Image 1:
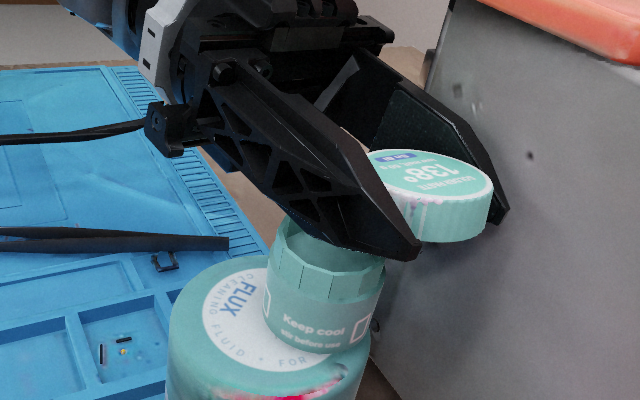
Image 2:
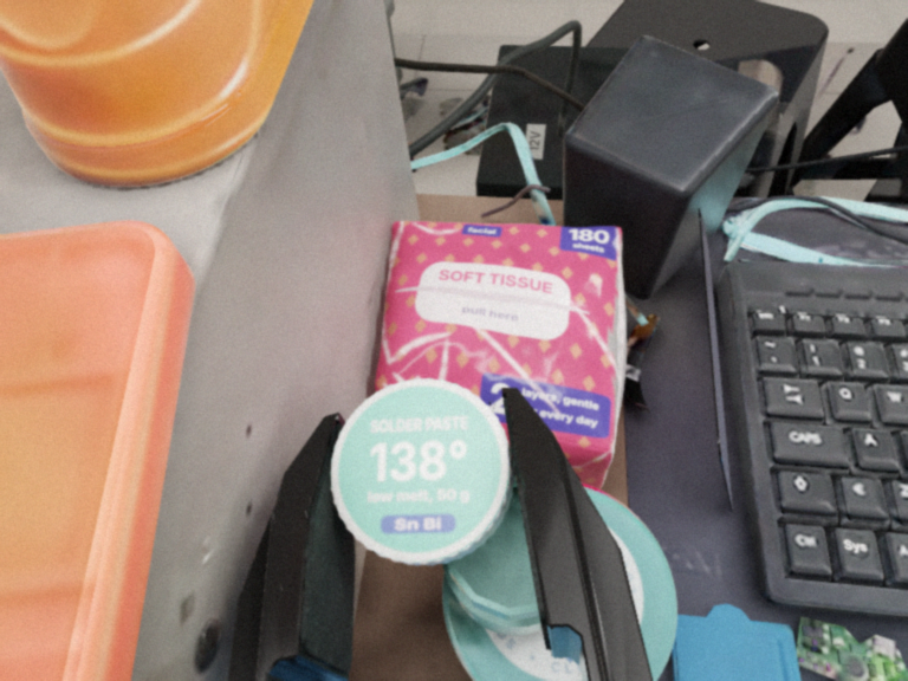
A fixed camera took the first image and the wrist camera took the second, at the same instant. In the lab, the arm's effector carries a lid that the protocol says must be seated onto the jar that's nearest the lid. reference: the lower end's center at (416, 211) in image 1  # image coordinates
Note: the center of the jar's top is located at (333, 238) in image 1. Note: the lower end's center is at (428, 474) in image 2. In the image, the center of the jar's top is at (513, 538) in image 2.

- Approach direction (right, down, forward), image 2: [0.07, 0.53, 0.85]
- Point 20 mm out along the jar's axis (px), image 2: (515, 512)
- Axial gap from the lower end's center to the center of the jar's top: 12 mm
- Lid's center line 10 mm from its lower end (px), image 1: (422, 178)
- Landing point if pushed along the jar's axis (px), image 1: (406, 244)
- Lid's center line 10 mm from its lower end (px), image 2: (420, 467)
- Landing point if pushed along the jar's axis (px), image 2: (433, 491)
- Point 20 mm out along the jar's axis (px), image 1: (347, 179)
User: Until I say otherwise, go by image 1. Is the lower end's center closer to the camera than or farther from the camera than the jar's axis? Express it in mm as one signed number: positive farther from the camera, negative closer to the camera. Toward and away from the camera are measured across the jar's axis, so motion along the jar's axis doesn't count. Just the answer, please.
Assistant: 7
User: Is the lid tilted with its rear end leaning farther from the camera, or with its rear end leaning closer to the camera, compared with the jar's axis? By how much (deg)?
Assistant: 10° farther
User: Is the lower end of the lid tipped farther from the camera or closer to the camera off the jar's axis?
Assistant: Closer
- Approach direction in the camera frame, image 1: [-0.18, 0.81, 0.56]
